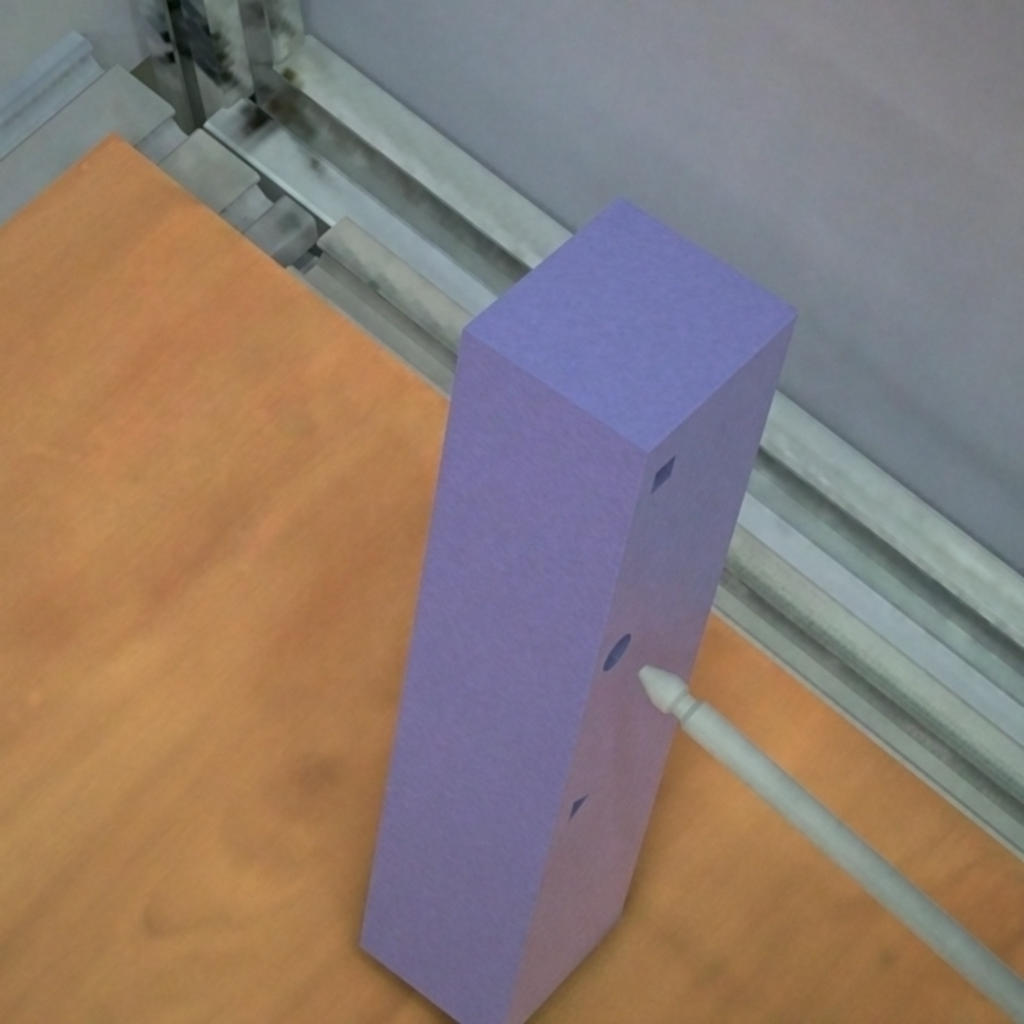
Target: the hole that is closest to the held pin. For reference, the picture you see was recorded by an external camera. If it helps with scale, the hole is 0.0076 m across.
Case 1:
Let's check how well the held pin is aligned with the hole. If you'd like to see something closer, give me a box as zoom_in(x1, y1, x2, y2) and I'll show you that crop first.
zoom_in(570, 550, 820, 800)
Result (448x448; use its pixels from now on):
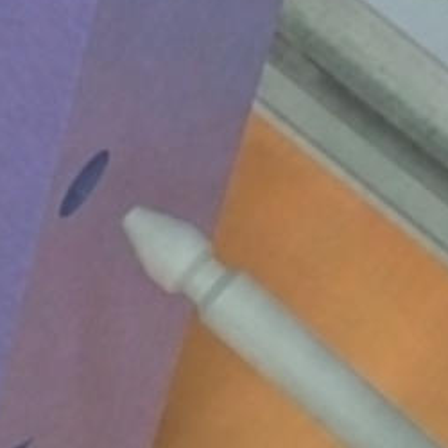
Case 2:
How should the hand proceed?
Tilt the held pin's rear end 6.3 deg toward the top of the picture and 9.1 deg to the near side, pivoting on its leading end. Then guide it straight in.
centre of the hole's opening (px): (84, 183)
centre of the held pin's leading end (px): (127, 212)
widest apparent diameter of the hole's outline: 81 px
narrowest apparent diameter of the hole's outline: 21 px
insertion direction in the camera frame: [-0.78, -0.54, 0.32]
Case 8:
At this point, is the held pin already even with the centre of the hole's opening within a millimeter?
no
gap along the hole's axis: 5 mm
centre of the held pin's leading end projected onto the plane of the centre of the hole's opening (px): (85, 183)
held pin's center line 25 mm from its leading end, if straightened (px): (346, 366)
